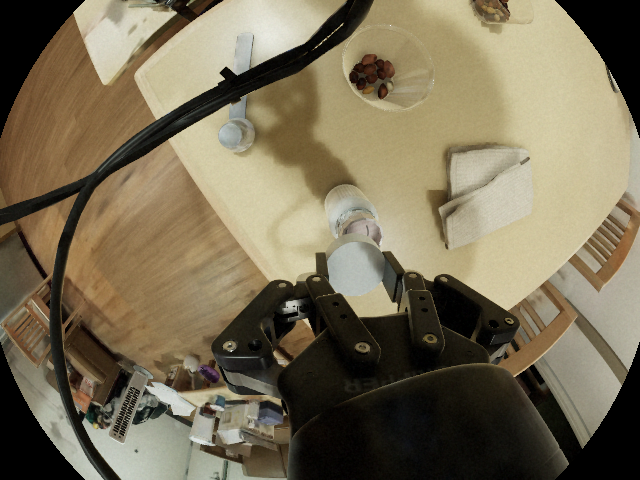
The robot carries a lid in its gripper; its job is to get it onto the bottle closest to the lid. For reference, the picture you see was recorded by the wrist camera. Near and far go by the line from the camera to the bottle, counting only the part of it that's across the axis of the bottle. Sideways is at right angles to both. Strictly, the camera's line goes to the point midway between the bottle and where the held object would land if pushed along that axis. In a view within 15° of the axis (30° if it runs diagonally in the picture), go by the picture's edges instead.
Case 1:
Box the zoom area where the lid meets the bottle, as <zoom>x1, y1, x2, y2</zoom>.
<zoom>280, 180, 400, 300</zoom>
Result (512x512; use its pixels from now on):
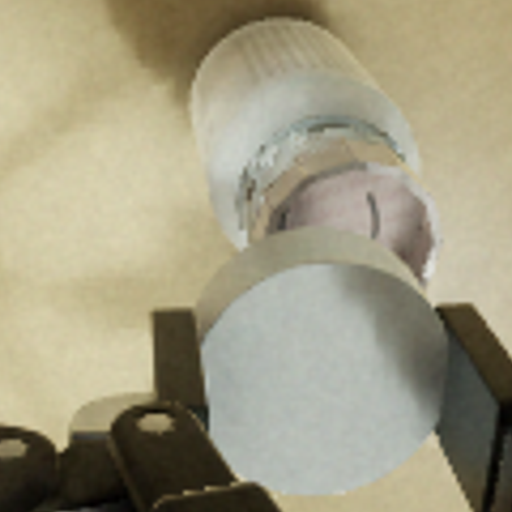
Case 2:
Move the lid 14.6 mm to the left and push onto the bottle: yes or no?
No. That move goes the wrong way. Tilt the lid's back end 7 degrees away from the viewer, pivoting on its leading end. Move the lid 14.6 mm to the right. Then slide it straight on.
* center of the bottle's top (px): x=353, y=248
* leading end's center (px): x=309, y=343
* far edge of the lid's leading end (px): x=351, y=438
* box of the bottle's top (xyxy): [259, 160, 443, 329]
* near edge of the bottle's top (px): x=321, y=168
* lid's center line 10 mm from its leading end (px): x=318, y=368
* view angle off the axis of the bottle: 30 degrees
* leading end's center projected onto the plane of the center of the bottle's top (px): x=286, y=275
